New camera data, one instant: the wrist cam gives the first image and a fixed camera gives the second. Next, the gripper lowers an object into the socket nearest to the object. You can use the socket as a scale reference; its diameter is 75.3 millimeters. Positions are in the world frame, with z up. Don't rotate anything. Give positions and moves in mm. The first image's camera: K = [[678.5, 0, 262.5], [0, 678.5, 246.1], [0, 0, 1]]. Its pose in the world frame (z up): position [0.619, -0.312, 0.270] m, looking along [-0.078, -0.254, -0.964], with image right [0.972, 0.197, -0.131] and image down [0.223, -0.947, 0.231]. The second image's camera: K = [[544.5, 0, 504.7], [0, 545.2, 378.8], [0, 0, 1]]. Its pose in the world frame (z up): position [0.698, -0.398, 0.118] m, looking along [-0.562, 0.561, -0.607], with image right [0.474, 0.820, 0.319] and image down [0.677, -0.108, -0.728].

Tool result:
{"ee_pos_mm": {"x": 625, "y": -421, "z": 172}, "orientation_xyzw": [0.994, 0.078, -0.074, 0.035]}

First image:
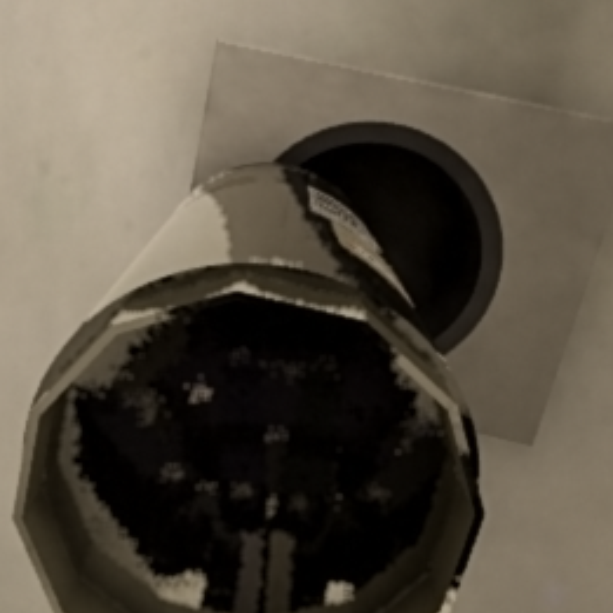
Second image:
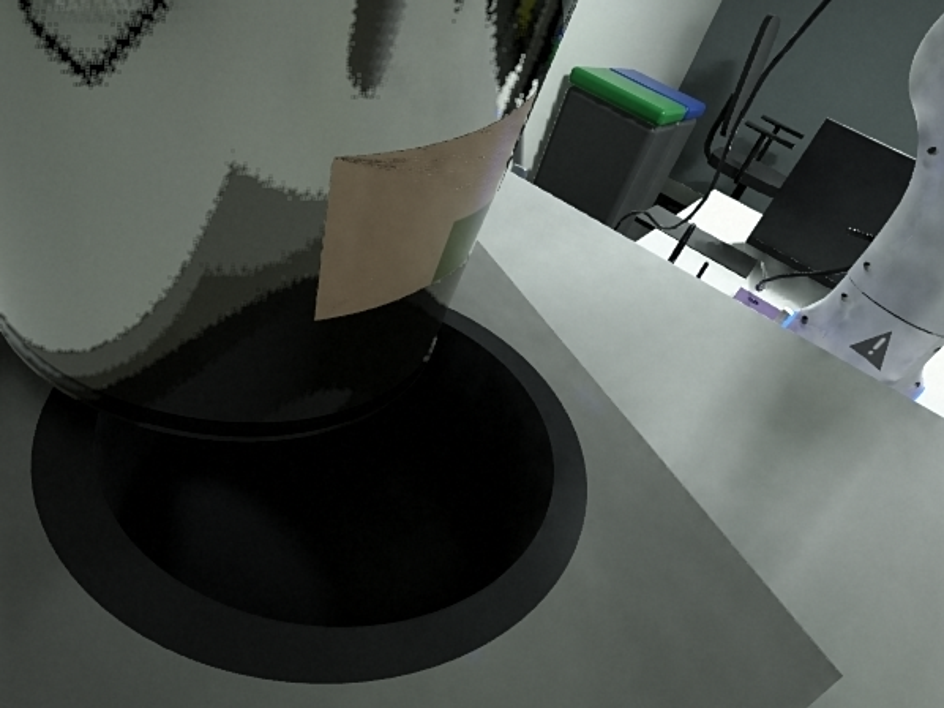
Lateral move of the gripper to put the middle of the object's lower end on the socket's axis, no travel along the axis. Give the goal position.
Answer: {"x": 656, "y": -409, "z": 172}
